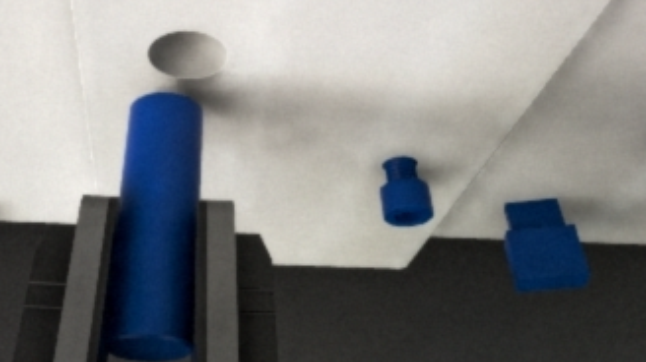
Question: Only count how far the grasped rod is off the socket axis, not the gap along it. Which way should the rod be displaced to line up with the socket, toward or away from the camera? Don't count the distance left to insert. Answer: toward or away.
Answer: toward
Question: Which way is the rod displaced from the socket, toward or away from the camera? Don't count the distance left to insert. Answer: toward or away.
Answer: away
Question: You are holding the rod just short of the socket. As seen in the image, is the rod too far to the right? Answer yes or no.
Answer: No
